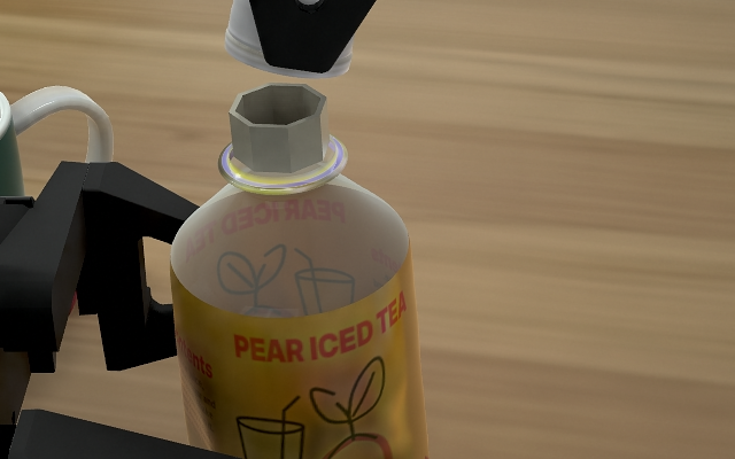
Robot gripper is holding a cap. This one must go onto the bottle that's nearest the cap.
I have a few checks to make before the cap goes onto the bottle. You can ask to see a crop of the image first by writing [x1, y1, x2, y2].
[200, 0, 420, 220]
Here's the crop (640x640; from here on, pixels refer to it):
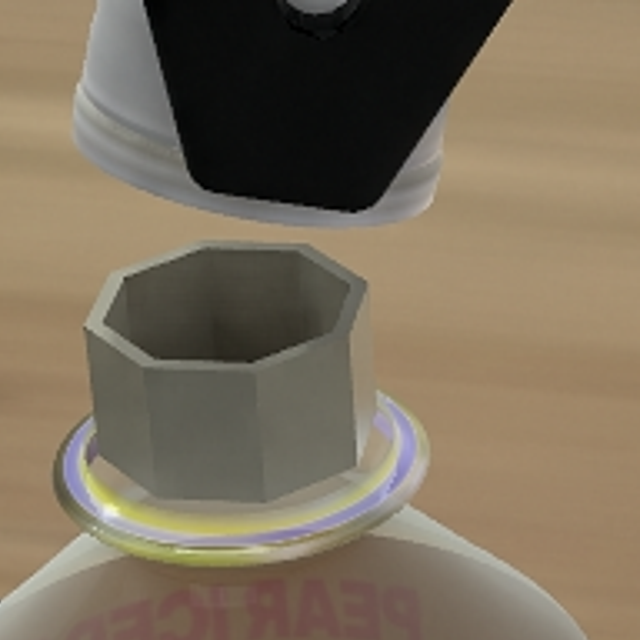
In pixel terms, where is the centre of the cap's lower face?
(253,161)
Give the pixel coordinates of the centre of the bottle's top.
(227,303)
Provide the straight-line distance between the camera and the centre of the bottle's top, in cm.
32.8 cm
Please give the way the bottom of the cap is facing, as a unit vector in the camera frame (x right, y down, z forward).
[-0.19, 0.89, 0.41]
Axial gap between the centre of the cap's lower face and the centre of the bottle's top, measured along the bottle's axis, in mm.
13.1 mm
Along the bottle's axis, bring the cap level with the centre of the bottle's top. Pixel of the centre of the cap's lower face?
(265,303)
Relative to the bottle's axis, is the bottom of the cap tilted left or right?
Left
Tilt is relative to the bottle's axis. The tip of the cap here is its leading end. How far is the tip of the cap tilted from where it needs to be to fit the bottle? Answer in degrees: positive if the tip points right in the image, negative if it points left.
-14°
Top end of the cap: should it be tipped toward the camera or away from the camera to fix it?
toward
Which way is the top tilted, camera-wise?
Away from the camera.
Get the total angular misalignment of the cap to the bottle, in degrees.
16°
